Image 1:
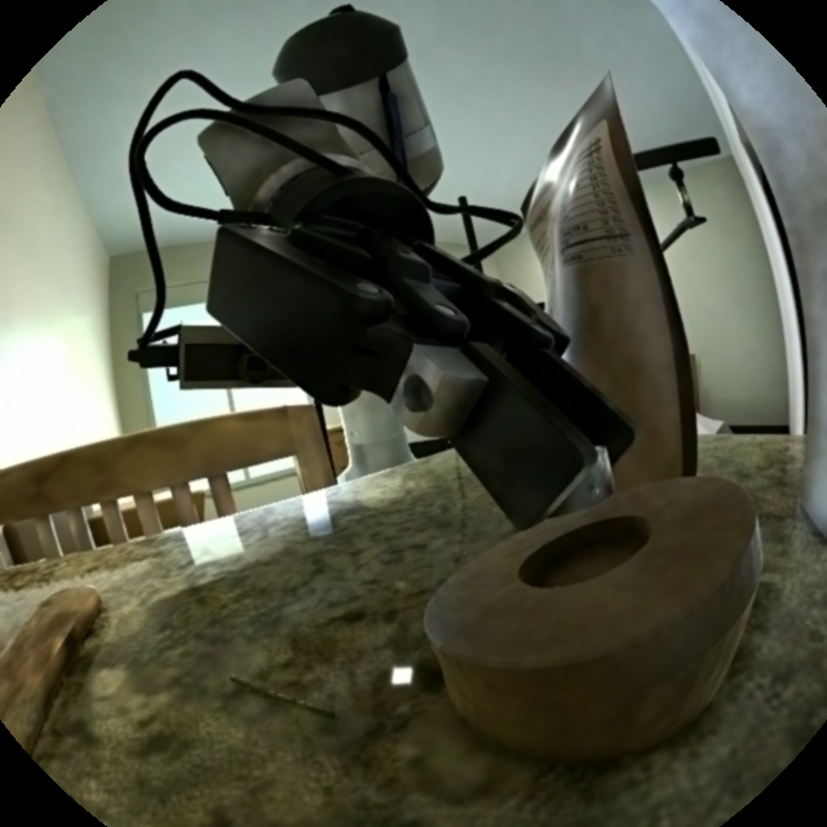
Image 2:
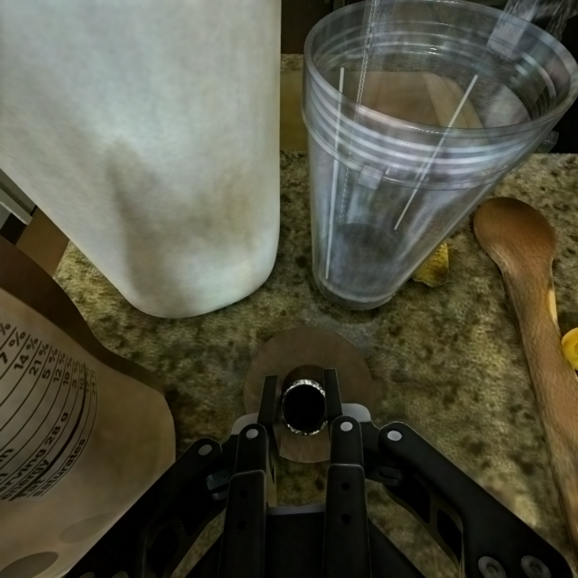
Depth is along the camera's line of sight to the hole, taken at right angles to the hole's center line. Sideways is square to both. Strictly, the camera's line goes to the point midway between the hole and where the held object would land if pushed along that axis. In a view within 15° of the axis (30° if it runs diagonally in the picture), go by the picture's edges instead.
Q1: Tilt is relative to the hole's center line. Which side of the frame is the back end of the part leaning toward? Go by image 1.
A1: Right
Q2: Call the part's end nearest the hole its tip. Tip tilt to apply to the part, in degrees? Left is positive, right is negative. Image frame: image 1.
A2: -9°
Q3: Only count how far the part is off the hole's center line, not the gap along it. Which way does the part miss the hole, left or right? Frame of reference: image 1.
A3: left
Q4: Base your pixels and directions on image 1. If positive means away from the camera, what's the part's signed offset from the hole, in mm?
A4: +5.7 mm
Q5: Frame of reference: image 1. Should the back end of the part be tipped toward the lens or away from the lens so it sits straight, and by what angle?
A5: Toward the lens, 4°
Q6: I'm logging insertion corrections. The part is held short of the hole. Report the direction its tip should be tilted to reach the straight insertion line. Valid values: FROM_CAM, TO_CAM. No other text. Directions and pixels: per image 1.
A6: FROM_CAM
